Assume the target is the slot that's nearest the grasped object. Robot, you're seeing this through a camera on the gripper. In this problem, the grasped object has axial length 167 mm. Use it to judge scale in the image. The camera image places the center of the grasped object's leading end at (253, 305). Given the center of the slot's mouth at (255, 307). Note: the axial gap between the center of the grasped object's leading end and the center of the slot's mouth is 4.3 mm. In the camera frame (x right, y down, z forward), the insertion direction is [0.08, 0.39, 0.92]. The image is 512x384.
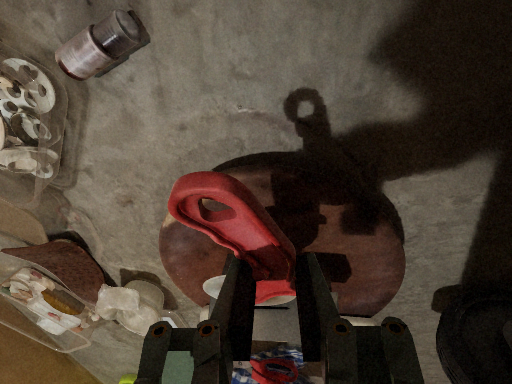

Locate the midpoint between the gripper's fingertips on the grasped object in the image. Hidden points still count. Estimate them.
(274, 272)
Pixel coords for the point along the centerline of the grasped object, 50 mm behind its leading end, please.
(247, 286)
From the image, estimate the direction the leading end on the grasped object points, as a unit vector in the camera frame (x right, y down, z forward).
[0.08, 0.61, 0.79]
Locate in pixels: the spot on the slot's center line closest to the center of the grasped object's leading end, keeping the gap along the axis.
(255, 307)
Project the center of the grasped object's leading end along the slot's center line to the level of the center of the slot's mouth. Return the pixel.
(253, 305)
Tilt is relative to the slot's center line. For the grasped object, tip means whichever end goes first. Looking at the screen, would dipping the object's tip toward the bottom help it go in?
No
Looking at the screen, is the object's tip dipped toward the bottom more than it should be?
Yes
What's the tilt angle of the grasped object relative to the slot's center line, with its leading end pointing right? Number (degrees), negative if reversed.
0
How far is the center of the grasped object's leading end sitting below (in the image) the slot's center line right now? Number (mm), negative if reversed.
-1.4
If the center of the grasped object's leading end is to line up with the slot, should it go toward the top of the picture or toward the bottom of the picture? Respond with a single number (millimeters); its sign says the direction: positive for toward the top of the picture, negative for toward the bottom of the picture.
-1.4
